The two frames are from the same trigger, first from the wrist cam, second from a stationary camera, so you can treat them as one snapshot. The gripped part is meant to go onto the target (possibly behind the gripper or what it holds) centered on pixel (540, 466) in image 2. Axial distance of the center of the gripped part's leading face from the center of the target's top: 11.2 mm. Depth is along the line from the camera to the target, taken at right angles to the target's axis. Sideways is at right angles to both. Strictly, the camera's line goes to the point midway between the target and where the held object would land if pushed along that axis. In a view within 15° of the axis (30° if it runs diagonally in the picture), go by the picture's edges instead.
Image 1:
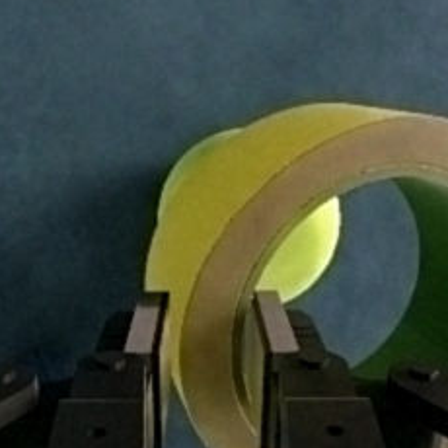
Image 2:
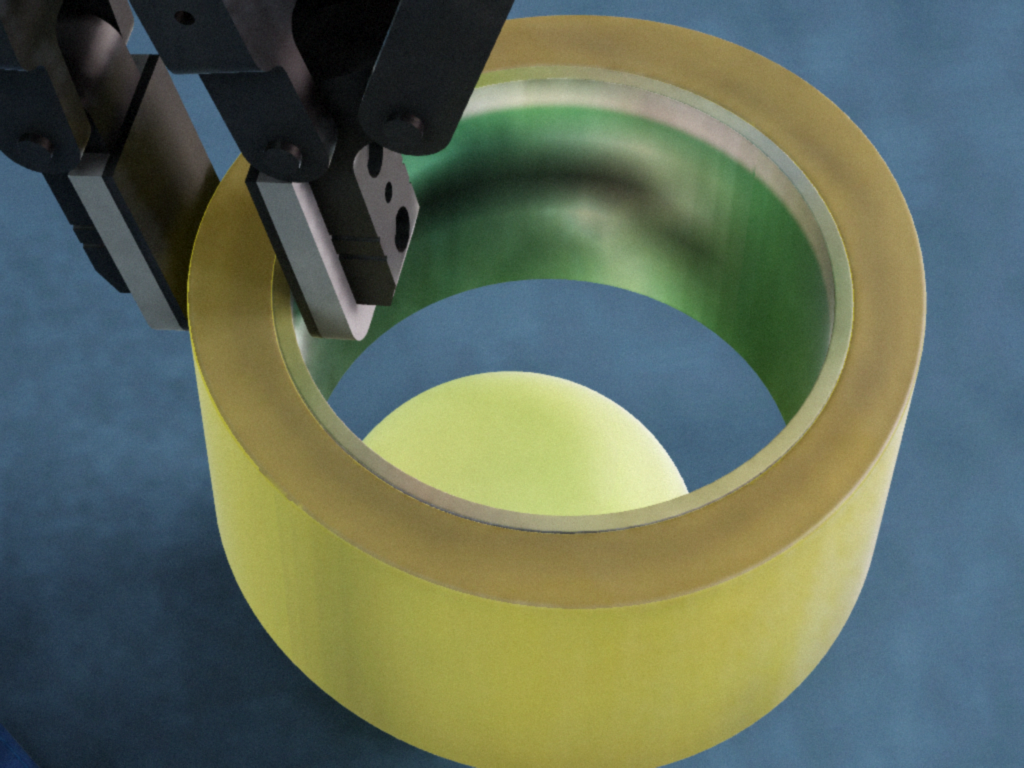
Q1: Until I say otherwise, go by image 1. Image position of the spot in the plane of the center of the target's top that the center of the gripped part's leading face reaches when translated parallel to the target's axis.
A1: (296, 262)

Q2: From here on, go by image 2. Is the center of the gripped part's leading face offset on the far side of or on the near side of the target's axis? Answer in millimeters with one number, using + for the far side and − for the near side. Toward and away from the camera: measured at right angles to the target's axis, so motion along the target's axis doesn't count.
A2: -7

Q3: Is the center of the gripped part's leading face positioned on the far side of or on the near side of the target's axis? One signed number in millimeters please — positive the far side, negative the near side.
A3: -7

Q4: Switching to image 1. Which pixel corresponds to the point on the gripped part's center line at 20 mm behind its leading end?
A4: (341, 292)

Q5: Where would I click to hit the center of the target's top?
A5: (292, 240)

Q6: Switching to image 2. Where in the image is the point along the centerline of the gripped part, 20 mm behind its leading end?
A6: (557, 400)

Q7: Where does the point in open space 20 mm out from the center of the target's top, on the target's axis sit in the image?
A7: (561, 400)

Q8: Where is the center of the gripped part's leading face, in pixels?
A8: (554, 473)

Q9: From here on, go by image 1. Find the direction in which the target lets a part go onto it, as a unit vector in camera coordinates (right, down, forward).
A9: [-0.34, -0.19, 0.92]

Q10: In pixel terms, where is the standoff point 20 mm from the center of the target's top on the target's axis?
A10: (325, 256)

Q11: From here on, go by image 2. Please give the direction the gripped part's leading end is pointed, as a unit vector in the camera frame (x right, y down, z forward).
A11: [-0.01, 0.57, 0.82]

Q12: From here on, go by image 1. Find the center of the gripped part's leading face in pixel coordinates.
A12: (314, 271)

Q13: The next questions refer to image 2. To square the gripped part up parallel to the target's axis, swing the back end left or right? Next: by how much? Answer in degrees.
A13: right, 8°

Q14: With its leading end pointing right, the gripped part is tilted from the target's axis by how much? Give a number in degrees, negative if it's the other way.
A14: 8

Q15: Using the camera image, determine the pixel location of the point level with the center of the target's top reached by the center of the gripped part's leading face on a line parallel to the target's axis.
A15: (542, 509)

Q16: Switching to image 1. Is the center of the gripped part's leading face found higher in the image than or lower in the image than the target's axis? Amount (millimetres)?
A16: lower, 6 mm

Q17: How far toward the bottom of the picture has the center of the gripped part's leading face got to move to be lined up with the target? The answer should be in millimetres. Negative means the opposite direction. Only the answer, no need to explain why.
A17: -6
